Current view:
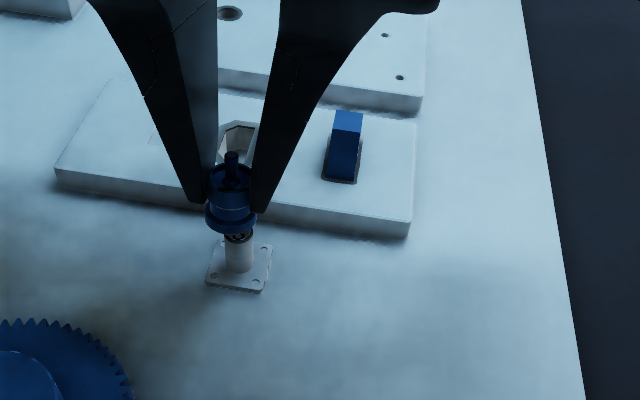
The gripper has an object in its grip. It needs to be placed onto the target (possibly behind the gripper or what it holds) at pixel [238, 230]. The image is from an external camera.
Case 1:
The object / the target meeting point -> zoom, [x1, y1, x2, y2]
[160, 150, 290, 280]
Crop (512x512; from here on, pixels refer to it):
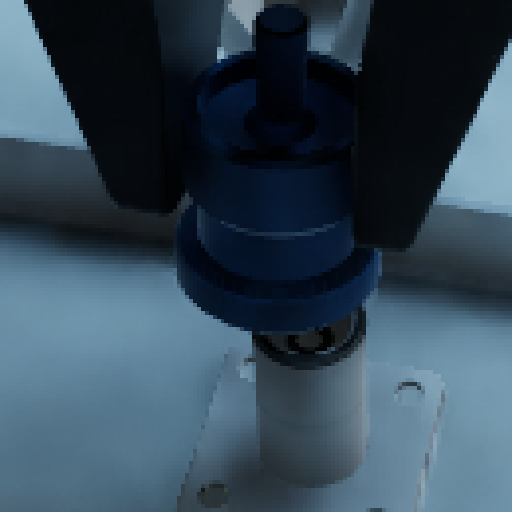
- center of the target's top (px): (308, 318)
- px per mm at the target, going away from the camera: 10.7
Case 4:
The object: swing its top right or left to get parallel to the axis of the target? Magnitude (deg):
2.7 degrees left
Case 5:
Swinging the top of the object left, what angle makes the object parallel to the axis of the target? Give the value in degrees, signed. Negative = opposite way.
2.7
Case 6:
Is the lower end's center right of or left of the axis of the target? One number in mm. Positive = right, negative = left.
-2
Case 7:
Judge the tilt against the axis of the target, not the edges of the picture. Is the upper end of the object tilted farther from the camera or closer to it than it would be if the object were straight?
farther
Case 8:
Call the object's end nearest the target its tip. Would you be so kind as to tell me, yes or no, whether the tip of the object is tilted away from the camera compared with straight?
No
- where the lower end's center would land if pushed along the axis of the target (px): (279, 285)
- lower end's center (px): (278, 268)
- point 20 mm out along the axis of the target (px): (300, 126)
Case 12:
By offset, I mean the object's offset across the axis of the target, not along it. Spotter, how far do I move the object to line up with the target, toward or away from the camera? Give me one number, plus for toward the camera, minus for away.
+3 mm
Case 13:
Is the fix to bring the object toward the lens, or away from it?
Toward the lens, 3 mm.
